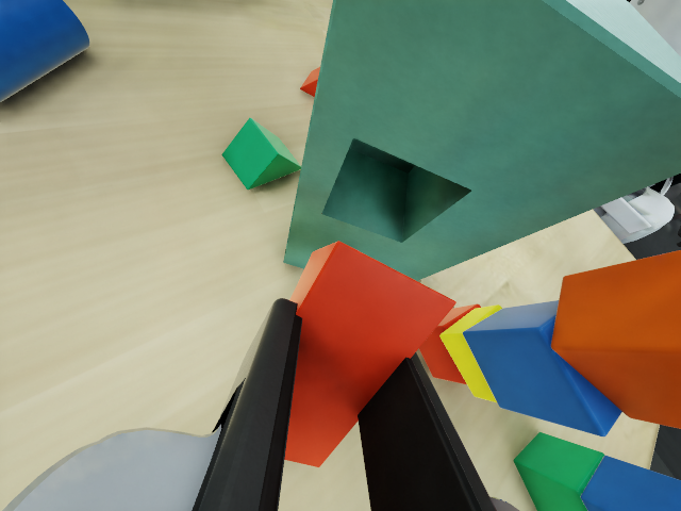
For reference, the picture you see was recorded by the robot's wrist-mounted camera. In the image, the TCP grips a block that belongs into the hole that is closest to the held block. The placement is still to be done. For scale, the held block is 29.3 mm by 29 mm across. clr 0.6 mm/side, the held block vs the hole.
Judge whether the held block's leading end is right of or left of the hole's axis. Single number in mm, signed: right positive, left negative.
-0.6

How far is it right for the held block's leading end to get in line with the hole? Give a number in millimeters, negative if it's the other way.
+0.6

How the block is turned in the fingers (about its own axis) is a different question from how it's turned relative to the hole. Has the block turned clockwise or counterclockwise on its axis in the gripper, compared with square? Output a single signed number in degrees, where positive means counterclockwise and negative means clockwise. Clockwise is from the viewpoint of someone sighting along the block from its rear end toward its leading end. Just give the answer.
+1

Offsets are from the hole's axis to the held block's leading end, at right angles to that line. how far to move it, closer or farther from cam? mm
closer, 3.8 mm

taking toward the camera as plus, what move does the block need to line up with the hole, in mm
+3.8 mm

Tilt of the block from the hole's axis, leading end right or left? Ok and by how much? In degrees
right, 14 degrees

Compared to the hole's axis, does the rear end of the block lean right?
no

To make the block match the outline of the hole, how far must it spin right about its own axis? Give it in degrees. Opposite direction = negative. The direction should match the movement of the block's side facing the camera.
-5

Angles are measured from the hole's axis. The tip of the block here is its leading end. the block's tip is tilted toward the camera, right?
yes
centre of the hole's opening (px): x=384, y=204
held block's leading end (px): x=371, y=271
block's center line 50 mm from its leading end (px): x=286, y=475
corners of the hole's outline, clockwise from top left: x=353, y=137, x=472, y=190, x=402, y=242, x=321, y=214
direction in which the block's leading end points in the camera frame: [0.40, -0.90, 0.17]
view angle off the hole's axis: 50 degrees
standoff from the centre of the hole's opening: 19.5 mm
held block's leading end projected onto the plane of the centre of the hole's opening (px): x=380, y=212
